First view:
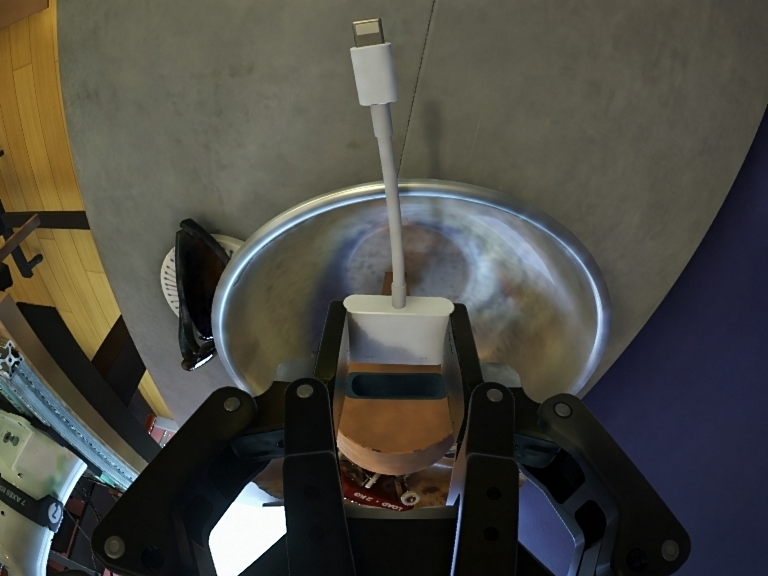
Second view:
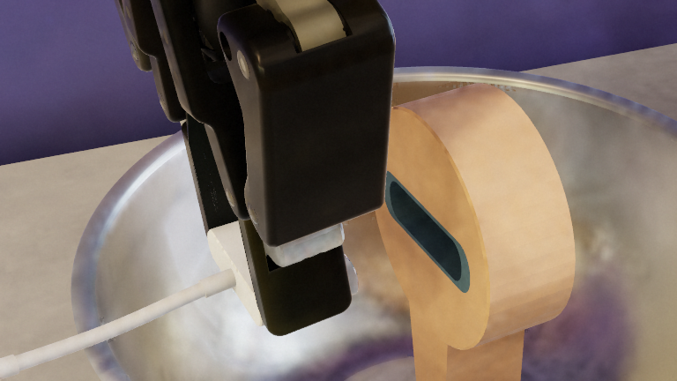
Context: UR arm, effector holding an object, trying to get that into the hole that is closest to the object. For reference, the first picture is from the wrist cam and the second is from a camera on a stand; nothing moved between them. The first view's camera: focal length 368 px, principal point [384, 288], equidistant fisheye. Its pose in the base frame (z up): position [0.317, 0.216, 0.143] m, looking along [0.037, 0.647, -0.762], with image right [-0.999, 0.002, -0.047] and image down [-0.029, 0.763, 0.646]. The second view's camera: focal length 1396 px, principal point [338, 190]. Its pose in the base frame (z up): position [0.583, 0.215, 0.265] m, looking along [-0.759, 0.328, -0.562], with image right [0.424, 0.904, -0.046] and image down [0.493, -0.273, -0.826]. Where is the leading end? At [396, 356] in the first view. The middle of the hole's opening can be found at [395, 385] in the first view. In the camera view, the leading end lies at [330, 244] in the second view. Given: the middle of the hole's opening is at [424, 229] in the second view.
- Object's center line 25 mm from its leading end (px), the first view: [398, 311]
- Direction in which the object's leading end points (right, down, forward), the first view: [-0.01, 0.75, 0.66]
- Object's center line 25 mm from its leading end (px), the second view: [239, 270]
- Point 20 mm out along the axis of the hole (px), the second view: [356, 251]
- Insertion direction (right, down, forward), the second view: [0.90, -0.27, 0.33]
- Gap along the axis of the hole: 27.4 mm
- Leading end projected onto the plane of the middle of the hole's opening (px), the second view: [424, 215]
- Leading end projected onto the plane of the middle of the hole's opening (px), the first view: [394, 394]

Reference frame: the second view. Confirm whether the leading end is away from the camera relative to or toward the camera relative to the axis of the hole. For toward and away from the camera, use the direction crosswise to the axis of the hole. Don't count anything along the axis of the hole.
Toward

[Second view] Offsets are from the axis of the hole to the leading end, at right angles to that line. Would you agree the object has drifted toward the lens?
Yes

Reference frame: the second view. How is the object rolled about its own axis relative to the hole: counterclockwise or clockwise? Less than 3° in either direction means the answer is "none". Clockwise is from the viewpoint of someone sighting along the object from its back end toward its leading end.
none

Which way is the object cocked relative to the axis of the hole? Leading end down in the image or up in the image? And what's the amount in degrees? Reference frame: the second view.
Down, 1.5°

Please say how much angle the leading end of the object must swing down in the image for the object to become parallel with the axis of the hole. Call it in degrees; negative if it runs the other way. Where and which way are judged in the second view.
-1.5

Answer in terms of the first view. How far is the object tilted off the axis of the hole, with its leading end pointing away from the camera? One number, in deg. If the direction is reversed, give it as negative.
+1.2

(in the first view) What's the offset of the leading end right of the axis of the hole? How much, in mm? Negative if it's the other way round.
-0.3
